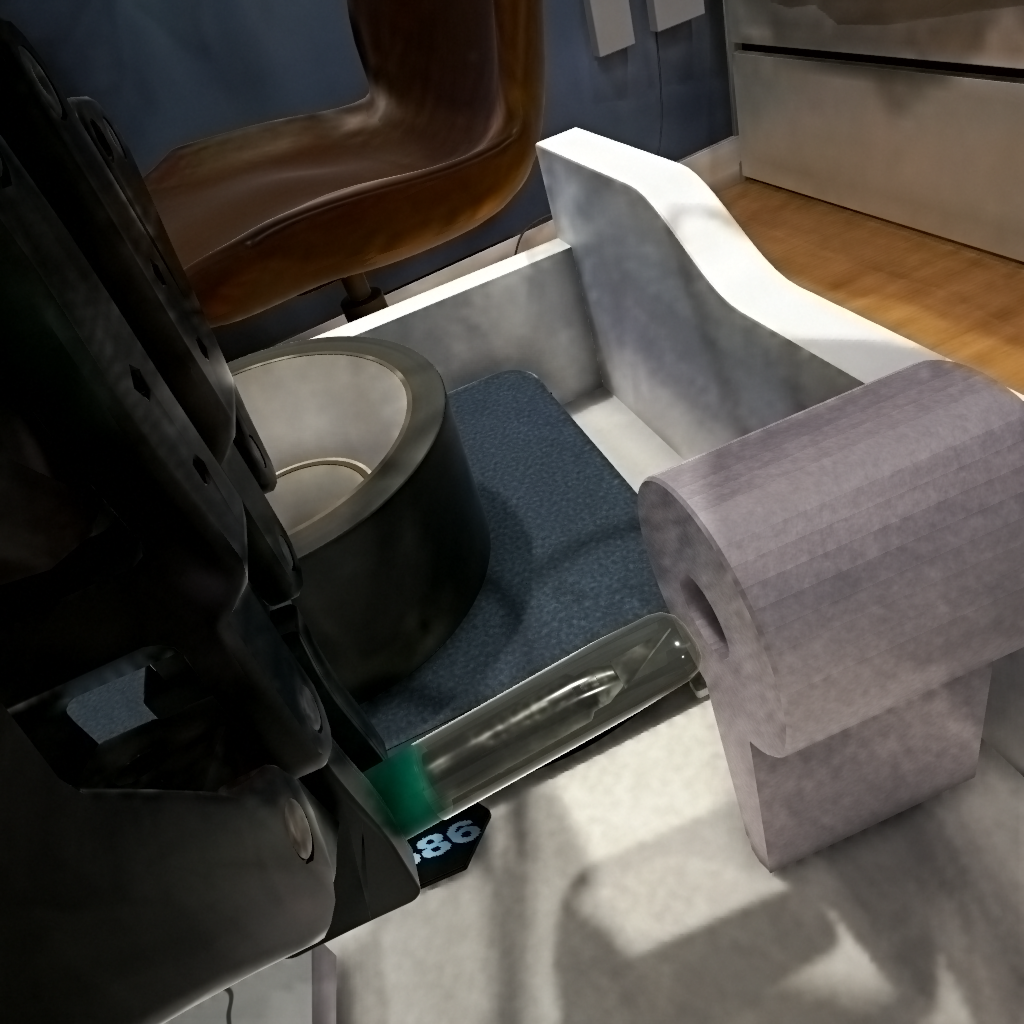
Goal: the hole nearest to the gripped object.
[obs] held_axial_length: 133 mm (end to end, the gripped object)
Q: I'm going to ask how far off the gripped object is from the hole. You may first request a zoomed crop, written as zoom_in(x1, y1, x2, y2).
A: zoom_in(320, 350, 860, 890)
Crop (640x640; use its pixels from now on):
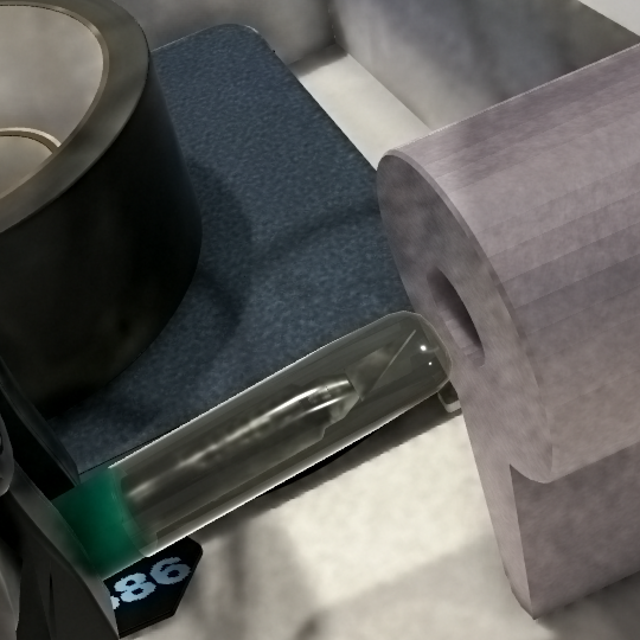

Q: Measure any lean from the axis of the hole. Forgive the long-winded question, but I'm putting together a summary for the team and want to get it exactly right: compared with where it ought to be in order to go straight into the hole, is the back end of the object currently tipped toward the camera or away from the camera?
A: Away

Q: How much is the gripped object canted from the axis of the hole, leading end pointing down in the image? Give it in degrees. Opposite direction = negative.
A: -5

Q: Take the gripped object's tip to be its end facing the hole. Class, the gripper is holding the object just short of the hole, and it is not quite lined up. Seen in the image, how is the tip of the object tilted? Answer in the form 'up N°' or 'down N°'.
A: up 5°

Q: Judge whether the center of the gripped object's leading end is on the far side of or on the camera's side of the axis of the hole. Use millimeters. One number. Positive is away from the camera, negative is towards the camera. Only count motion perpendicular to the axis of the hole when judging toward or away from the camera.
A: -3.4

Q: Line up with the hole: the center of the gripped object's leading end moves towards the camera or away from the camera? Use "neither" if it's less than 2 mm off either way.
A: away
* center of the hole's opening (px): (454, 314)
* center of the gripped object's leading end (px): (439, 336)
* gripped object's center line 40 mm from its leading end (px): (165, 489)
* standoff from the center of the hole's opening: 3.8 mm
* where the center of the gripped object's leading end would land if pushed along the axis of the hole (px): (466, 324)
